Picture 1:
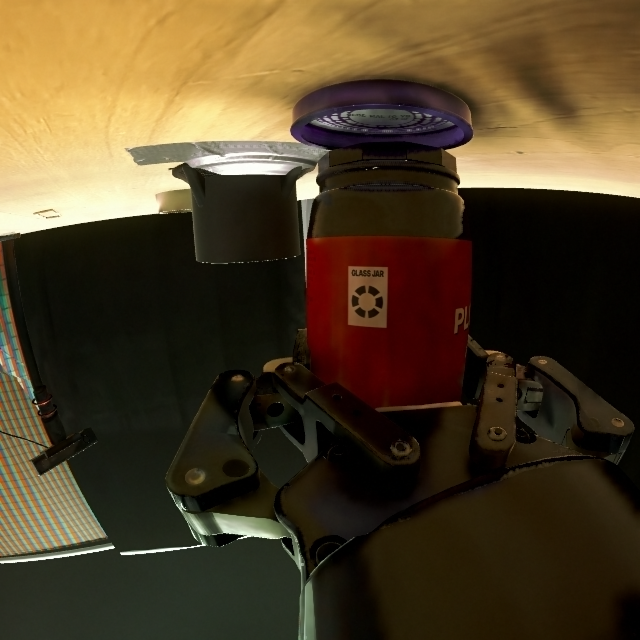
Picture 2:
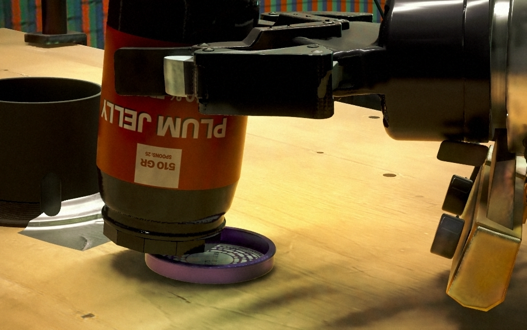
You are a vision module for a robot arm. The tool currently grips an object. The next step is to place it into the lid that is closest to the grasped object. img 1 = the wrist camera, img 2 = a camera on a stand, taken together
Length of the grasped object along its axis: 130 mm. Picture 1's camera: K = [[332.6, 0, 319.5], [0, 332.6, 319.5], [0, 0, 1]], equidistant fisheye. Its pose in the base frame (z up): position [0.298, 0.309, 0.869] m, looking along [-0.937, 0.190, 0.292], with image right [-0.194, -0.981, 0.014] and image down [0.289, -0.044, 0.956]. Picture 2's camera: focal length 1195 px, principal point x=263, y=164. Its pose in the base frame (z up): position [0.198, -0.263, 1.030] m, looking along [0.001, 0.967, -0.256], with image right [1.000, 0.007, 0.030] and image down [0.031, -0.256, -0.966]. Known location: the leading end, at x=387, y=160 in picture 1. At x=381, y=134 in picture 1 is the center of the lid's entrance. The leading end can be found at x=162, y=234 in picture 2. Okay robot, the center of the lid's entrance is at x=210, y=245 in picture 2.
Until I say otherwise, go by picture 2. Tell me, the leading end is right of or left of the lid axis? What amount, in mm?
left, 24.2 mm
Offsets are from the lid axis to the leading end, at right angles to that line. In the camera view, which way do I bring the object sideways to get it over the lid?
To the right
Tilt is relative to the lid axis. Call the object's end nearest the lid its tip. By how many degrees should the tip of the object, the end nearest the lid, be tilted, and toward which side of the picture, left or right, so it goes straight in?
4.9° to the right
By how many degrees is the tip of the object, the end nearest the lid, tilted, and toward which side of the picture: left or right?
4.9° to the left
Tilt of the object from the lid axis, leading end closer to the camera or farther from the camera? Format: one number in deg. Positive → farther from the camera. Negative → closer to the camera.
1.3
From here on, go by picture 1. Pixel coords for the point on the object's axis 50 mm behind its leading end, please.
x=388, y=273
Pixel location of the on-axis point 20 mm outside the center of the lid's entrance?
x=382, y=186
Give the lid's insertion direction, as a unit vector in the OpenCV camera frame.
[-0.01, -0.96, -0.29]
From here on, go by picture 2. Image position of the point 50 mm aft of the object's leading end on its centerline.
x=171, y=138
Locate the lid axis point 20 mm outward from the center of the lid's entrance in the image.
x=211, y=207
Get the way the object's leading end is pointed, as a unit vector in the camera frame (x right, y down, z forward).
[-0.12, 0.96, 0.27]
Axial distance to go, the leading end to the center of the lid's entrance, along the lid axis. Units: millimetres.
5.6 mm
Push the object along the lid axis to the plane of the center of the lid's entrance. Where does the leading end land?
x=162, y=245
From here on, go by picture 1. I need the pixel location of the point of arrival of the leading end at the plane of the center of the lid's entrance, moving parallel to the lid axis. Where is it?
x=386, y=148
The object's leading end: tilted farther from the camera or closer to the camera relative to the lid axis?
farther
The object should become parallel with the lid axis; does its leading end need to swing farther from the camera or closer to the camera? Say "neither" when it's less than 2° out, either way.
closer
